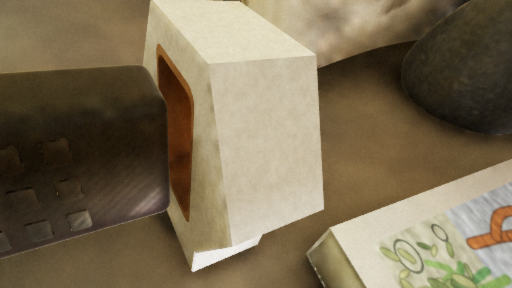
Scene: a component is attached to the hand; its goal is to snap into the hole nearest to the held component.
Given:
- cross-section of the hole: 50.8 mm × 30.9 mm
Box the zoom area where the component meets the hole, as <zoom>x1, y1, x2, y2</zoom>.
<zoom>0, 0, 280, 280</zoom>
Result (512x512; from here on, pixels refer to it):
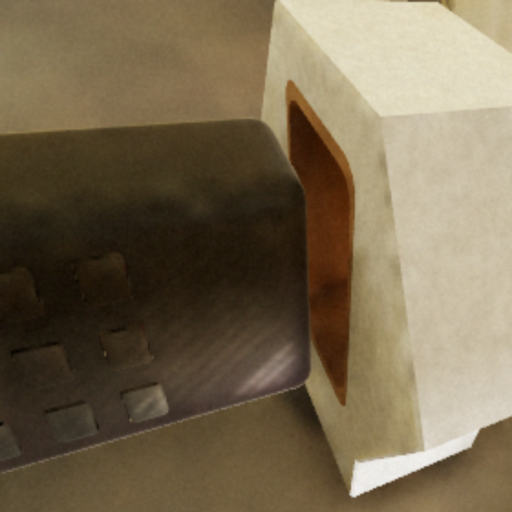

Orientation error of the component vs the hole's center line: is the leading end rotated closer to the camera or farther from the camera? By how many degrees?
1 deg closer

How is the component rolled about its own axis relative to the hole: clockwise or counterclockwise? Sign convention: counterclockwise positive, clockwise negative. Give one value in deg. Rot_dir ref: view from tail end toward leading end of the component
+1

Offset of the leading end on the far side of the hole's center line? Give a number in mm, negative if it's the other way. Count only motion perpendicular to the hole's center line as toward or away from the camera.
-0.1
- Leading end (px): (294, 257)
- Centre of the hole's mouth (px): (317, 255)
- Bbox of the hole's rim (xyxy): [288, 90, 351, 400]
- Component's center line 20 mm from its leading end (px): (172, 279)
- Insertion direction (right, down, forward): [0.85, -0.20, 0.48]
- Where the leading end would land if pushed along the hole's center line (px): (316, 253)
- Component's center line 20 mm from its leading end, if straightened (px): (173, 281)
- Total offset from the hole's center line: 0.4 mm
